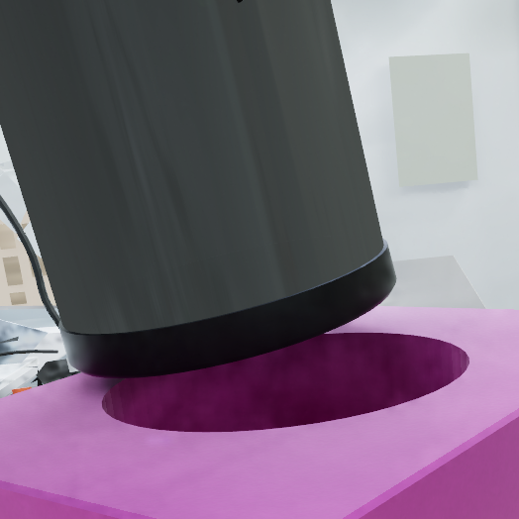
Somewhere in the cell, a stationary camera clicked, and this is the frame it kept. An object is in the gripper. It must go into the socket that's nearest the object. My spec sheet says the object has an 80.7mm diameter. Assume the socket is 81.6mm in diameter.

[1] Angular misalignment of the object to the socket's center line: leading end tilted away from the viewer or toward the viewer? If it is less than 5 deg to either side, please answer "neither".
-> neither

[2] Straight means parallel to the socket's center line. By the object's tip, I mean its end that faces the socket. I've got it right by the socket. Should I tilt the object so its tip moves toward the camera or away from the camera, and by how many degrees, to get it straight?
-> Tip toward the camera, 3°

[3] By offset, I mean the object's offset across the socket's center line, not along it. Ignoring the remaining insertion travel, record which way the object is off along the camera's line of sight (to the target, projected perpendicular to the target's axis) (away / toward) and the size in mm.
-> Away, 21.2 mm

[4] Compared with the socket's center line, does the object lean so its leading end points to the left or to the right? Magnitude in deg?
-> 7 deg right

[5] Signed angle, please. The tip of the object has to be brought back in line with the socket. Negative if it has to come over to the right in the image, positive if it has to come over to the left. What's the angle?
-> 7°
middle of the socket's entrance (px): [285, 373]
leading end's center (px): [234, 318]
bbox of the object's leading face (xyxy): [70, 270, 396, 380]
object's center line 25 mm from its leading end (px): [207, 217]
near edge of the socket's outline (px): [298, 425]
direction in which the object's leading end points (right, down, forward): [0.22, 0.93, 0.30]
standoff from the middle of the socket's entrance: 10.2 mm
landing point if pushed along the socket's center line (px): [240, 359]
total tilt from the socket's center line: 7 deg
